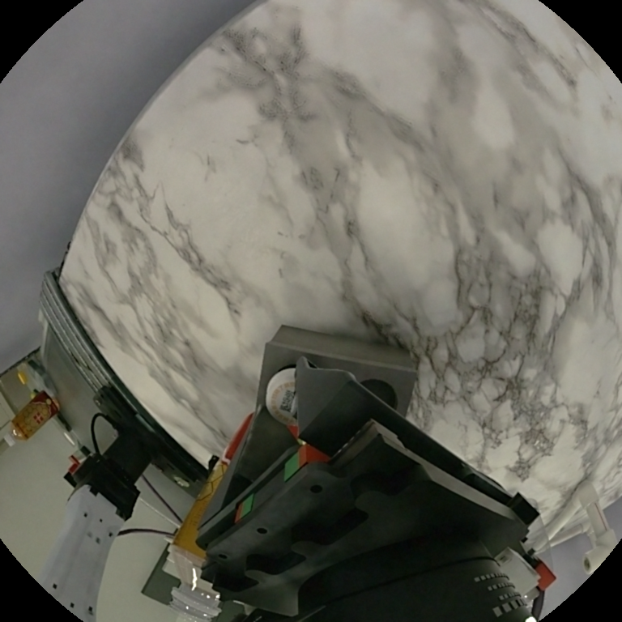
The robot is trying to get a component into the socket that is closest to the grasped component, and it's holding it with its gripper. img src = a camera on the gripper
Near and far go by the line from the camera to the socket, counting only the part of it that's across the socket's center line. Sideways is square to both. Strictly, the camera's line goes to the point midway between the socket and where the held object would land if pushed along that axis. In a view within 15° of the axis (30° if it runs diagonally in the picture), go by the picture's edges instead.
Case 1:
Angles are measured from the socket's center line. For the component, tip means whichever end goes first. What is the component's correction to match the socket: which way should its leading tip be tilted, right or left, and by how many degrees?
Right, 11.1 degrees
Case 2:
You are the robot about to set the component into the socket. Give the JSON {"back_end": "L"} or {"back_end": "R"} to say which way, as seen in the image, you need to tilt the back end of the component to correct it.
{"back_end": "L"}
